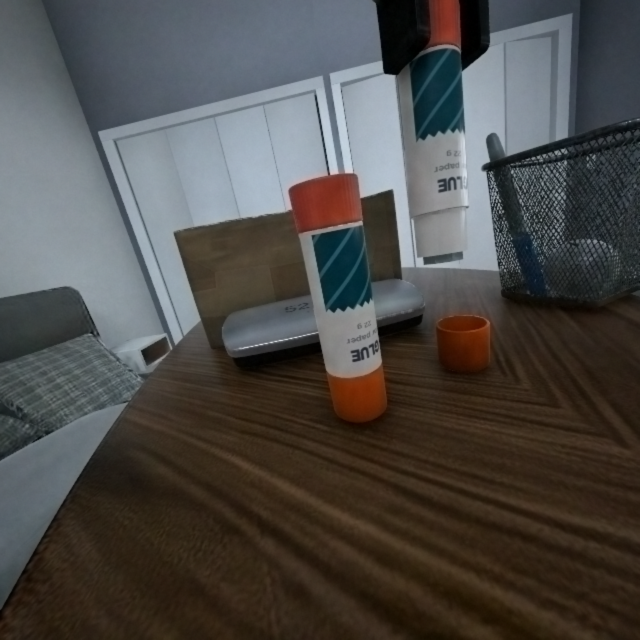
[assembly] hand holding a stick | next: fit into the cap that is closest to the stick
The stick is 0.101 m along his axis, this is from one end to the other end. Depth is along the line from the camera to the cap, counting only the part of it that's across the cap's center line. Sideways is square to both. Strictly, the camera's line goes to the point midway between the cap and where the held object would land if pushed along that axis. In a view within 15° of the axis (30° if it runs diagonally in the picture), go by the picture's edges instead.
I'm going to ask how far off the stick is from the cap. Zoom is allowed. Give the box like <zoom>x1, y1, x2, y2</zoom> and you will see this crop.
<zoom>250, 20, 600, 370</zoom>
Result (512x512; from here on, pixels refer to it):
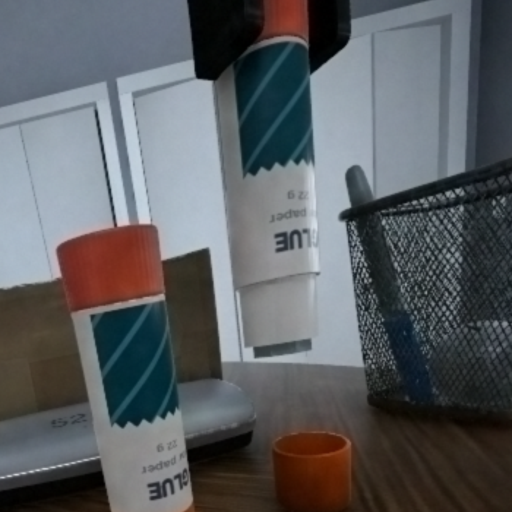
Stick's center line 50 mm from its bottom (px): [269, 194]
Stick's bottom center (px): [281, 353]
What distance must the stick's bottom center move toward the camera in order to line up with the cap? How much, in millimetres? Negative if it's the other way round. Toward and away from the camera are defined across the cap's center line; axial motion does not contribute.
-7.3
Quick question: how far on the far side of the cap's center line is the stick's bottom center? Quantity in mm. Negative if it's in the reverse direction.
-7.3
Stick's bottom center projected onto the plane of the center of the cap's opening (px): [287, 451]
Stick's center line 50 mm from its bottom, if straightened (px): [271, 189]
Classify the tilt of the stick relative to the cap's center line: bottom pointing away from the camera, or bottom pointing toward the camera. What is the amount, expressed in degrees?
Toward, 6°
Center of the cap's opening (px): [309, 443]
